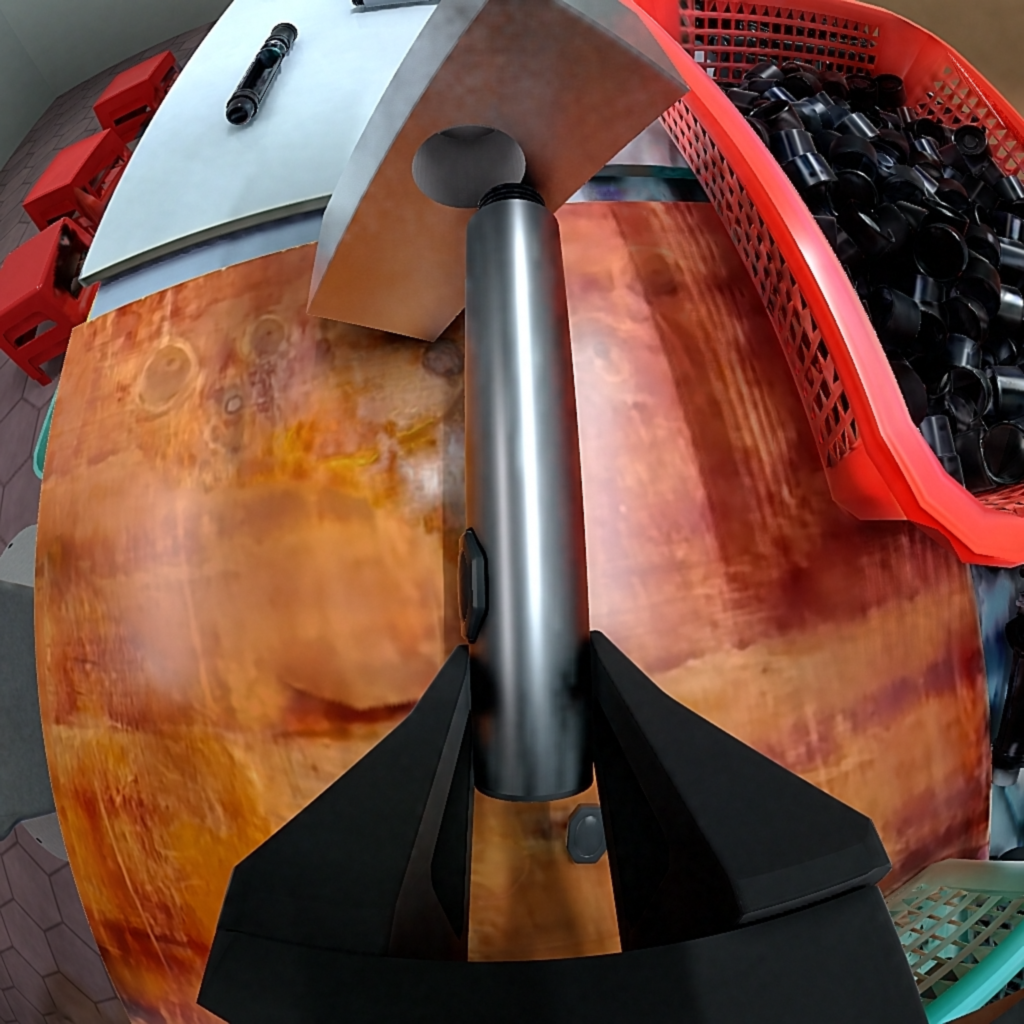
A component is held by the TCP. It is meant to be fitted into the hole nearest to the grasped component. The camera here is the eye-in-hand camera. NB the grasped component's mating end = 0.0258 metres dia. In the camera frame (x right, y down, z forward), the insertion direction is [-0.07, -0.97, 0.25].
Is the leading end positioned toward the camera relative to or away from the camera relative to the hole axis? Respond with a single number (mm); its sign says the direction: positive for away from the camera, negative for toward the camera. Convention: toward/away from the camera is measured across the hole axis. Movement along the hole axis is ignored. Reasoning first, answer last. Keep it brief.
Leading end at (511, 203), hole at (468, 168)
Gap along the axis ≈ 2.2 mm
Pushed straight in, it lands at (510, 198)
Its miss has a component of 33.2 px away from the camera
Scale that way ≈ 2.57 px/mm
Offset = 33.2 / 2.57 = 12.9 mm
Final answer: 12.9
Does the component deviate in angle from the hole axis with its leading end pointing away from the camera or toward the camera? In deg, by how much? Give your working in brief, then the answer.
Leading end at (511, 203)
50 mm back along its center line: (517, 346)
If it were straight, that would be at (527, 340)
The difference has a component of 5.8 px away from the camera
At about 2.23 px/mm, that's 5.8 / 2.23 = 2.6 mm
Its tail end leans asin(2.6 / 50) = 3° that way, so its leading end points toward the camera
Final answer: Toward, 3°
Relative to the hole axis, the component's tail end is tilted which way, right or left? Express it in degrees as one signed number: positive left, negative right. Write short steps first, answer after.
Leading end at (511, 203)
50 mm back along its center line: (517, 346)
If it were straight, that would be at (527, 340)
The difference has a component of 9.3 px left
At about 4.15 px/mm, that's 9.3 / 4.15 = 2.2 mm
Its tail end leans asin(2.2 / 50) = 3° that way, so its leading end points right
Final answer: 3
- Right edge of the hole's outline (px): (525, 164)
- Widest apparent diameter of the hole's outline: 113 px
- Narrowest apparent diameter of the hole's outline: 84 px
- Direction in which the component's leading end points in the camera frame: [-0.03, -0.98, 0.20]
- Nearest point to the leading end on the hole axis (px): (469, 173)
